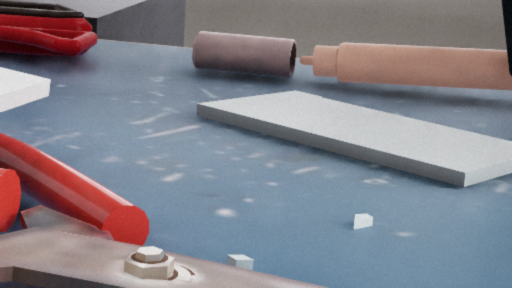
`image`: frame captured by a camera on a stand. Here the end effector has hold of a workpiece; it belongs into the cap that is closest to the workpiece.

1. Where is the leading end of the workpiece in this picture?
(299,60)

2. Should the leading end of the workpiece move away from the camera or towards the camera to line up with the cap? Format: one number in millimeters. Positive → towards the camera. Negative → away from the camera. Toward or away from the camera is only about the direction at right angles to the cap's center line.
0.1

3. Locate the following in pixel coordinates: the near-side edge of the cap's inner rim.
(290,58)

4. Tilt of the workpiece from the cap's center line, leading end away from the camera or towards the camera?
away

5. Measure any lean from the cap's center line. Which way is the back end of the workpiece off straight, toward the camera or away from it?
Toward the camera, by 4°.

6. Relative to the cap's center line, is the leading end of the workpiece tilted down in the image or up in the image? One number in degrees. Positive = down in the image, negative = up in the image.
3

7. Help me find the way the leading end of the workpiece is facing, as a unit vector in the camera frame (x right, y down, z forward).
[-0.97, -0.07, 0.25]

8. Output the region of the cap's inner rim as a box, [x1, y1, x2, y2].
[289, 42, 295, 75]

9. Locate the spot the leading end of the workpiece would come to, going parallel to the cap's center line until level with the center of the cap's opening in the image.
(292,59)

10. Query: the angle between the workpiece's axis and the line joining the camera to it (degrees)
78

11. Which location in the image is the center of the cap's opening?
(292,58)

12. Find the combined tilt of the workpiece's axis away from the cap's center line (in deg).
5
